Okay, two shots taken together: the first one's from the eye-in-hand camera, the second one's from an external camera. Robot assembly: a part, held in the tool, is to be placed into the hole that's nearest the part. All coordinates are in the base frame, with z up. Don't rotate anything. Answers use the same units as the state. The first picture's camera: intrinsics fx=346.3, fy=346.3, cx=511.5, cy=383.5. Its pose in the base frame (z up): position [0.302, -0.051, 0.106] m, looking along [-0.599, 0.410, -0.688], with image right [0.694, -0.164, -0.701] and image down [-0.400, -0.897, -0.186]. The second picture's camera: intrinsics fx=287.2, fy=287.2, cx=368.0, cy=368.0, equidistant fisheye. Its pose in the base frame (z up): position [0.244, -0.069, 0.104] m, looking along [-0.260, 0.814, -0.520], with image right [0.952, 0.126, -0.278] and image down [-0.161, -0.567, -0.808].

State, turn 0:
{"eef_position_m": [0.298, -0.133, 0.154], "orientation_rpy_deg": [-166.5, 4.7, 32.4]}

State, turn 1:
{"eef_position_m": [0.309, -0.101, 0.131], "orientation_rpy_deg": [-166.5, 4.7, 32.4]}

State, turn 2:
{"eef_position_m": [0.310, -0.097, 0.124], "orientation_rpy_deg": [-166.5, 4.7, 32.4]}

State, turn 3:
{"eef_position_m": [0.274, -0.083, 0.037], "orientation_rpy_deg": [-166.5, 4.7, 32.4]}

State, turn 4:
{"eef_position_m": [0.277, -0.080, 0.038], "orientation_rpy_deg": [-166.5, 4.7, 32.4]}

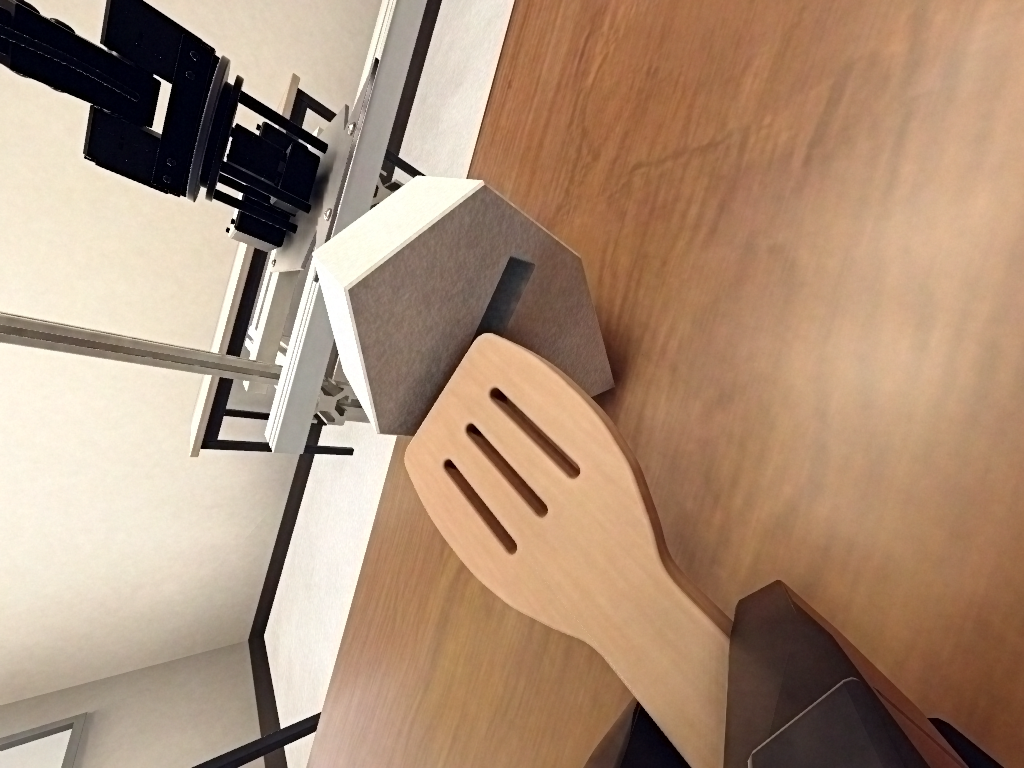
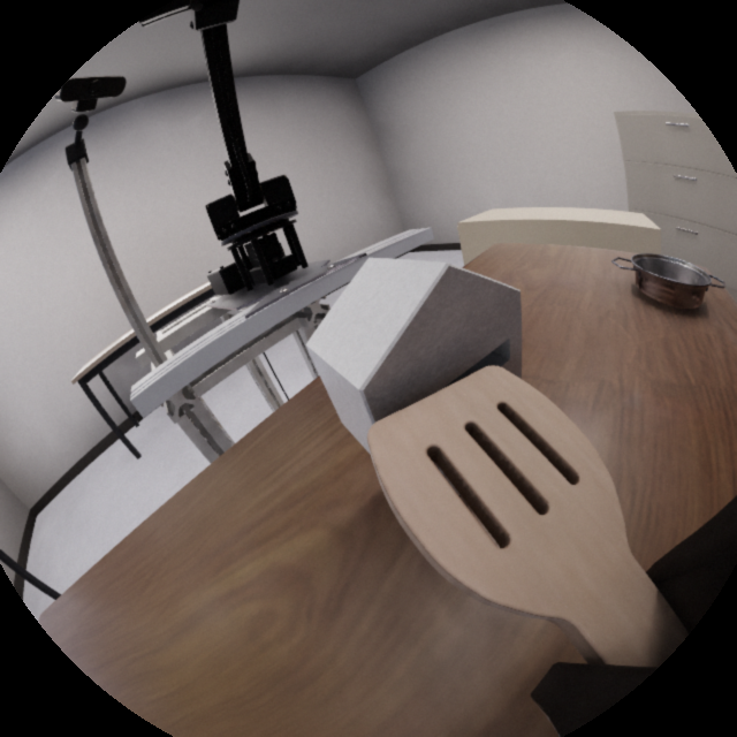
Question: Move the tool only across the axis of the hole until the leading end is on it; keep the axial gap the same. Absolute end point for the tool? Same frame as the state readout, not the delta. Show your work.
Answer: Now at [0.277, -0.080, 0.038]
Move by [0.012, 0.009, -0.007]
x: 0.277 + 0.012 = 0.289
y: -0.080 + 0.009 = -0.071
z: 0.038 - 0.007 = 0.031
So: [0.289, -0.071, 0.031]
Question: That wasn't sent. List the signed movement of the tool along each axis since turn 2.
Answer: [-0.033, 0.017, -0.086]
